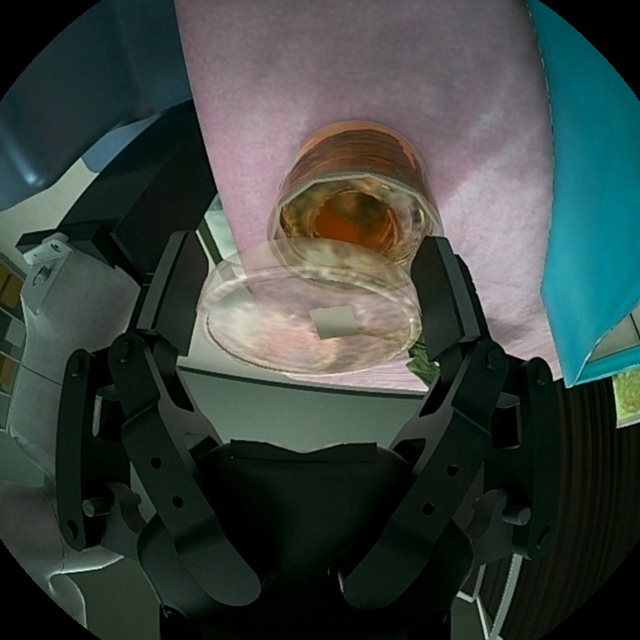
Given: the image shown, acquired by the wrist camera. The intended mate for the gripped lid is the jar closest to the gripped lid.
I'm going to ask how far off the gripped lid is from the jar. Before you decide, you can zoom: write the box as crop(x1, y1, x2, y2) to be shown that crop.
crop(120, 60, 510, 450)
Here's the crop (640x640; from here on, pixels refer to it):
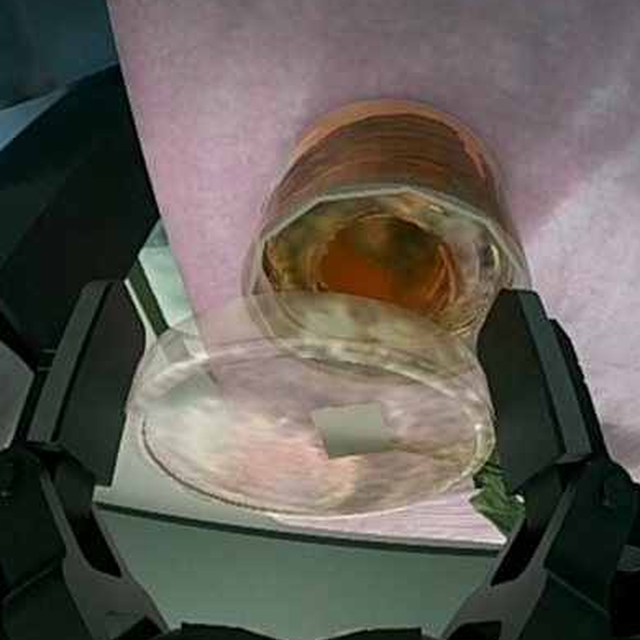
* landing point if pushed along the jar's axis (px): (327, 308)
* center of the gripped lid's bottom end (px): (310, 423)
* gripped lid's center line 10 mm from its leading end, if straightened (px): (304, 460)
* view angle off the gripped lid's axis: 59.7°
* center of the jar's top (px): (385, 305)
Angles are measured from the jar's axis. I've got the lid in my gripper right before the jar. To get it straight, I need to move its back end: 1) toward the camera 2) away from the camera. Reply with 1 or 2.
2
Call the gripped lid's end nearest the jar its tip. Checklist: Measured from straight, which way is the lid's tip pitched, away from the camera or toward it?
The tip is pitched 4.0° away from the camera.
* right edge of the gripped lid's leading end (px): (479, 427)
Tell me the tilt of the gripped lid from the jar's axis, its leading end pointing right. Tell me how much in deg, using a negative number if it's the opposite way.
-5.7
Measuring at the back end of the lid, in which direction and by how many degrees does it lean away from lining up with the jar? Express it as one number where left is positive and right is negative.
-5.7°
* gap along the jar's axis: 38 mm
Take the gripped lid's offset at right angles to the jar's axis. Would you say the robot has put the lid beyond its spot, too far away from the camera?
Yes
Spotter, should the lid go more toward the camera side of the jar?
Yes
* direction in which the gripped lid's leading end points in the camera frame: [0.01, -0.87, 0.50]
